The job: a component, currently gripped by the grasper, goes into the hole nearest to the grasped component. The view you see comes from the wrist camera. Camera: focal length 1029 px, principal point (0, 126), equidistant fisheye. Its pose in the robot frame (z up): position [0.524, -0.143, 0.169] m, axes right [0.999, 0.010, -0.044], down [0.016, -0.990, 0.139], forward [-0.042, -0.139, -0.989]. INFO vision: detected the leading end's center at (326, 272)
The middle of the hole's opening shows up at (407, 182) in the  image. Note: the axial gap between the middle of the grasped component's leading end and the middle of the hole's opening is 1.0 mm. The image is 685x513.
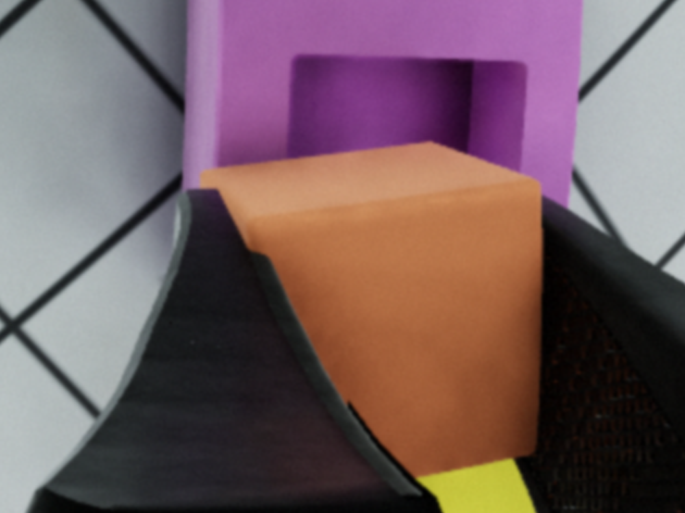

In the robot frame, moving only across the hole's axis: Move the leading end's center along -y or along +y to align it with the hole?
+y

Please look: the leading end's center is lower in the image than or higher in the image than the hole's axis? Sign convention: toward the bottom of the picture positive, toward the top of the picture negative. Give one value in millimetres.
12.6

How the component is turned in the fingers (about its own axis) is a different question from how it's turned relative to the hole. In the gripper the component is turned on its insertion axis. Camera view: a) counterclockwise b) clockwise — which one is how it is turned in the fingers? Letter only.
a

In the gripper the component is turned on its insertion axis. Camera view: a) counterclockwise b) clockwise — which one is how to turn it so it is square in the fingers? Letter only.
b

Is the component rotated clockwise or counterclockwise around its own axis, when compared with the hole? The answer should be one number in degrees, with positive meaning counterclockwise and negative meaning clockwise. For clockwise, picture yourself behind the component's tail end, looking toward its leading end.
7

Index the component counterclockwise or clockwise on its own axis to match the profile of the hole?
Clockwise

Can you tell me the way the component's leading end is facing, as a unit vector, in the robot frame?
[-0.01, -0.02, -1.00]

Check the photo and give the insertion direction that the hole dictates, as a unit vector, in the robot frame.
[0.00, 0.00, -1.00]

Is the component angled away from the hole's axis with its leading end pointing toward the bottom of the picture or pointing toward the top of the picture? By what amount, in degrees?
1° down

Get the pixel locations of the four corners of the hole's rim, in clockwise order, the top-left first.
(291, 53), (528, 61), (506, 299), (276, 304)

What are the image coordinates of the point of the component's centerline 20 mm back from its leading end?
(370, 313)

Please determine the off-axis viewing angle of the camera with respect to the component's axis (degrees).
22

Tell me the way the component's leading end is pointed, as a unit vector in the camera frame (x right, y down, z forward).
[0.03, -0.11, 0.99]

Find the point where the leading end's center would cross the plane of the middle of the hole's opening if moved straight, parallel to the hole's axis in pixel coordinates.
(324, 270)

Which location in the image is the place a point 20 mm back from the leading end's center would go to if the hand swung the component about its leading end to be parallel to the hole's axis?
(368, 317)
